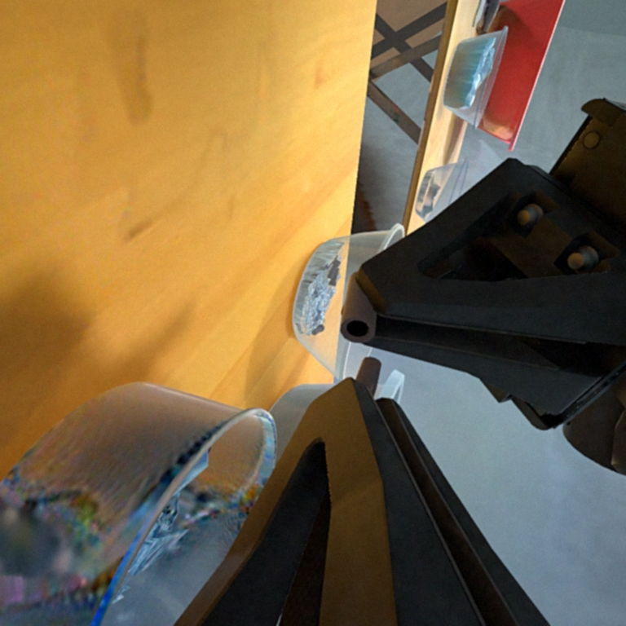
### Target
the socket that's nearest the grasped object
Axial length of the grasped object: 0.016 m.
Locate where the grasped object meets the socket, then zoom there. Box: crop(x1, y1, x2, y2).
crop(330, 310, 430, 410)
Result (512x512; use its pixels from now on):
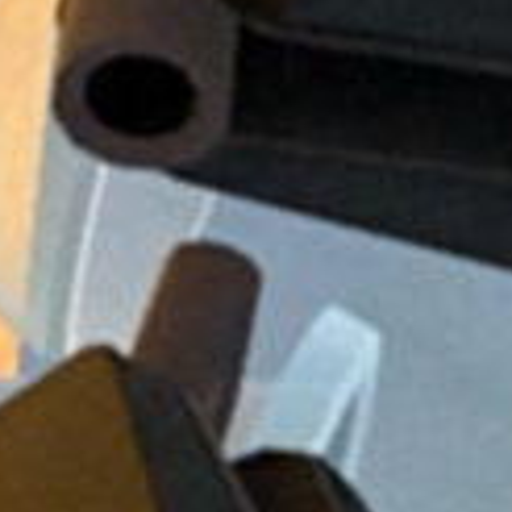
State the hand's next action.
Tilt the grasped object's tail end 8° to the right and 8° toward the viewer, pivoting on its leading end. Shift the grasped object 4.3 mm to the left and 3.1 mm toward the viewer. Then slide it straight in.
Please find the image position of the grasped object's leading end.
(213, 271)
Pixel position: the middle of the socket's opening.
(139, 105)
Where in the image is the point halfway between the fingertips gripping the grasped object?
(132, 476)
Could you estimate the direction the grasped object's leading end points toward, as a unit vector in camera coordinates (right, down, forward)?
[0.31, -0.70, 0.64]
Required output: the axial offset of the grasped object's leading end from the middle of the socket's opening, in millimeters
7.2
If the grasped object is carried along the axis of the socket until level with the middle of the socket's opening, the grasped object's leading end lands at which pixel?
(224, 165)
